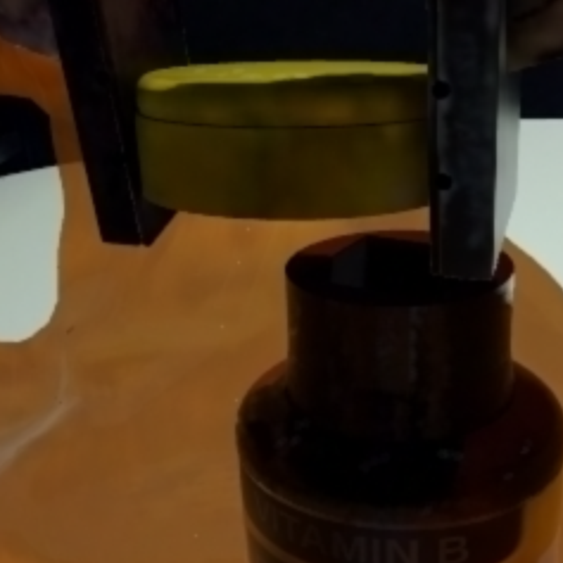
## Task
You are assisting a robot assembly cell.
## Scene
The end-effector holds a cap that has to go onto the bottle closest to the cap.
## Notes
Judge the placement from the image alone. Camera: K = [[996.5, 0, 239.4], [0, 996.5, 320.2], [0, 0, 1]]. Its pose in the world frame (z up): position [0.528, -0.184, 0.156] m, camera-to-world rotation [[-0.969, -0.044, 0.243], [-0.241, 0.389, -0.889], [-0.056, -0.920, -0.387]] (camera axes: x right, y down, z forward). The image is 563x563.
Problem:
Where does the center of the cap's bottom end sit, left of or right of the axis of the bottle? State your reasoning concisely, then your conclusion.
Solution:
Leading end at [296, 187], bottle at [398, 264]
Gap along the axis ≈ 14.9 mm
Pushed straight on, it lands at [299, 294]
Its miss has a component of 98.6 px left
Scale that way ≈ 7.2 px/mm
Offset = 98.6 / 7.2 = 13.7 mm
Answer: Left

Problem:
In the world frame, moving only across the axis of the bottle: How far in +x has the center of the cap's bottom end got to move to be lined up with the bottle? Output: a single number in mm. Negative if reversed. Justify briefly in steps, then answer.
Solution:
Move right ≈ 13.7 mm, along [-0.99, -0.15, 0.00]
Move away from the camera ≈ 11.2 mm, along [0.15, -0.99, 0.00]
x: 13.7 × -0.99 + 11.2 × 0.15 = -11.9 mm
Answer: -11.9

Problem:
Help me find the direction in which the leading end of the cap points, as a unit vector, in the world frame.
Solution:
[0.02, 0.09, -1.00]

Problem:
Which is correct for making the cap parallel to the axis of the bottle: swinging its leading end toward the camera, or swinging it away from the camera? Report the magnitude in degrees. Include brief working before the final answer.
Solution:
If it were straight, the cap would be seen about 75° from end-on
It's seen about 79° from end-on
Its top leans 79 - 75 = 4° away from the camera, so its leading end points toward the camera
Answer: Away, 4 degrees

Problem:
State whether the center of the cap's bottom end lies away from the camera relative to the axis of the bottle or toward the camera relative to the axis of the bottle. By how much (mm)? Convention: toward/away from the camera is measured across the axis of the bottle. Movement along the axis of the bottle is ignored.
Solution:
Toward, 11.2 mm

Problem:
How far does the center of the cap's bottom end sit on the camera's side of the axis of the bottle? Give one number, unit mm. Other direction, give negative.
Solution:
+11.2

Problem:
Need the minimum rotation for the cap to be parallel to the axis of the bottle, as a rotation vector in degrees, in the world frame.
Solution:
[-5, 1, 0]

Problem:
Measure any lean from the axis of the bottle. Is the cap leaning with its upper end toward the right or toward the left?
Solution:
Its upper end is leaning toward the right.

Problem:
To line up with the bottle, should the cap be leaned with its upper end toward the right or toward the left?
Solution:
Its upper end should be leaned toward the left.

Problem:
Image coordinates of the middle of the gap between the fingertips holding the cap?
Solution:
[309, 230]

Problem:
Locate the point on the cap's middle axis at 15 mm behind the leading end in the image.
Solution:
[296, 67]

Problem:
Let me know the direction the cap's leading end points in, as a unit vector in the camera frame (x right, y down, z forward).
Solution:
[0.02, 0.95, 0.31]

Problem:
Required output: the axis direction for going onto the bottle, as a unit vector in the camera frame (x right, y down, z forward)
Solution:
[0.06, 0.92, 0.39]

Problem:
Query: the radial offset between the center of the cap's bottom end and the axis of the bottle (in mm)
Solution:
17.7 mm
